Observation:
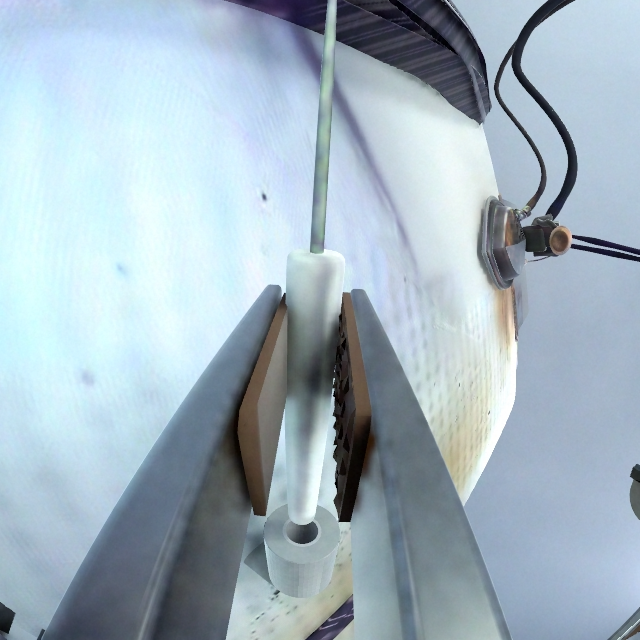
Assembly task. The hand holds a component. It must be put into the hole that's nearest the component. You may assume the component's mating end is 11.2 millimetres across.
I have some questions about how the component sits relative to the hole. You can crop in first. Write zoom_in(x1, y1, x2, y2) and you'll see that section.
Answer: zoom_in(220, 420, 360, 560)
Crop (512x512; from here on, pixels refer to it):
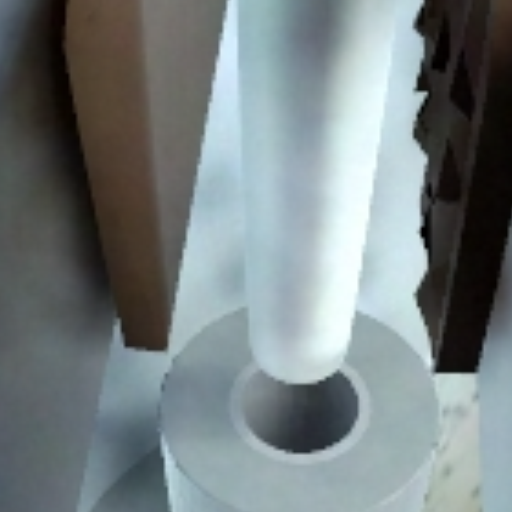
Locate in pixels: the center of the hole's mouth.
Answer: (300, 404)
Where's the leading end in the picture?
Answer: (298, 350)
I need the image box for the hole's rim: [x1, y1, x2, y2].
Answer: [240, 357, 359, 453]
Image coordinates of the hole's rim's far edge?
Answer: (301, 357)
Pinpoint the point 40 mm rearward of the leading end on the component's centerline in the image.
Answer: (312, 88)
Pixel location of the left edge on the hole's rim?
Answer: (239, 400)
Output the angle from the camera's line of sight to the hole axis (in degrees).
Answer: 31°
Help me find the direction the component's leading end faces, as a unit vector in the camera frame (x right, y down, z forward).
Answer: [-0.06, 0.91, 0.40]
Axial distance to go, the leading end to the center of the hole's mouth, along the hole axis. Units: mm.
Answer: 15.2 mm
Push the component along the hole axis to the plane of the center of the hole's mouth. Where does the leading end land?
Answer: (295, 421)
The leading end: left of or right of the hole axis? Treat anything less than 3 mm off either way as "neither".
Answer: neither
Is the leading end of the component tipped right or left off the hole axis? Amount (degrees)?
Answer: 0°
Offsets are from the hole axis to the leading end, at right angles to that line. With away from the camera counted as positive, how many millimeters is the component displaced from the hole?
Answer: -2.4 mm
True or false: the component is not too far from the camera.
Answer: True
